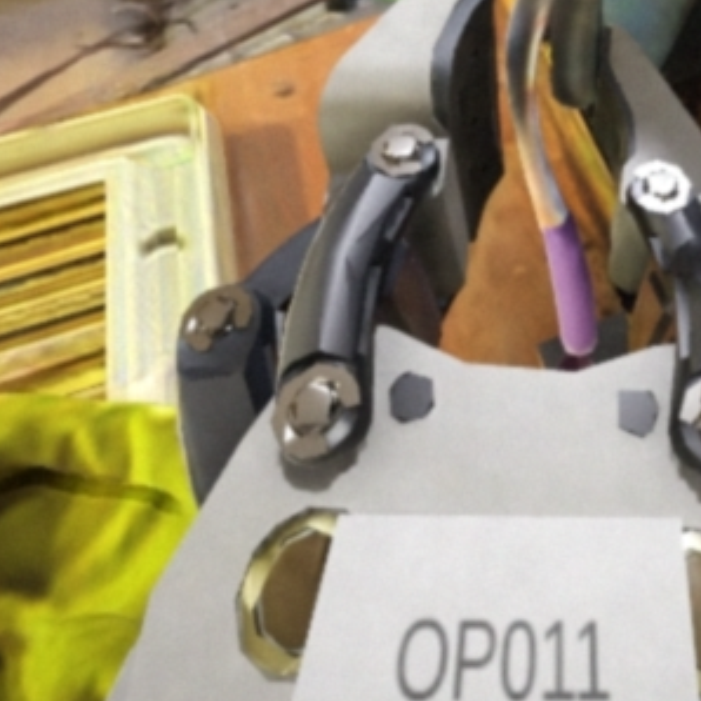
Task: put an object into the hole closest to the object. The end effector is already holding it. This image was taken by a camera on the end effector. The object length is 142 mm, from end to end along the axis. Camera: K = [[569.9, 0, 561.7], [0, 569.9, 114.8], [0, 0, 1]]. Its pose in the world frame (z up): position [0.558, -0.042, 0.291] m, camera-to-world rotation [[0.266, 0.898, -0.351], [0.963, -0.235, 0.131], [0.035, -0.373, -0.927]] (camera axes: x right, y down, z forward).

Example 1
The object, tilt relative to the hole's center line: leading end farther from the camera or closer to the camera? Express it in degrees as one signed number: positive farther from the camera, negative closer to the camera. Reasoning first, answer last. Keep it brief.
Leading end at (579, 339)
50 mm back along its center line: (569, 248)
If it were straight, that would be at (570, 251)
The difference has a component of 3.2 px farther from the camera
At about 2.65 px/mm, that's 3.2 / 2.65 = 1.2 mm
Its tail end leans asin(1.2 / 50) = 1° that way, so its leading end points closer to the camera
=> -1

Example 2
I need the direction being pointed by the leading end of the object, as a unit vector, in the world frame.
[0.52, -0.03, -0.85]

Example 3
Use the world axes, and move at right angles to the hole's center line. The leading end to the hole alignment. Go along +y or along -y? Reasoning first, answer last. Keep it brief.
Move right ≈ -2.6 mm, along [0.16, 0.99, 0.06]
Move farther from the camera ≈ -4.1 mm, along [-0.85, 0.16, -0.50]
y: -2.6 × 0.99 + -4.1 × 0.16 = -3.2 mm
=> -y

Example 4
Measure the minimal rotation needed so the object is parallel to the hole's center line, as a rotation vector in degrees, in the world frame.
[0, 1, 0]

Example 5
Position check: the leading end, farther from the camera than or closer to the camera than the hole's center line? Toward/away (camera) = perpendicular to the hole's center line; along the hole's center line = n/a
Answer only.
Farther

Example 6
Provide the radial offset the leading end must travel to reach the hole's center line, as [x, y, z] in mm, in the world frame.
[3.1, -3.2, 1.9]

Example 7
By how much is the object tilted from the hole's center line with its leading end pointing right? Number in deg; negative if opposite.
0
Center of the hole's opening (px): (575, 370)
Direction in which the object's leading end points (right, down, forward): [0.08, 0.79, 0.60]
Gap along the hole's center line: 13.4 mm
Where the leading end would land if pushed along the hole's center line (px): (581, 358)
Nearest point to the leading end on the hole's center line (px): (573, 351)
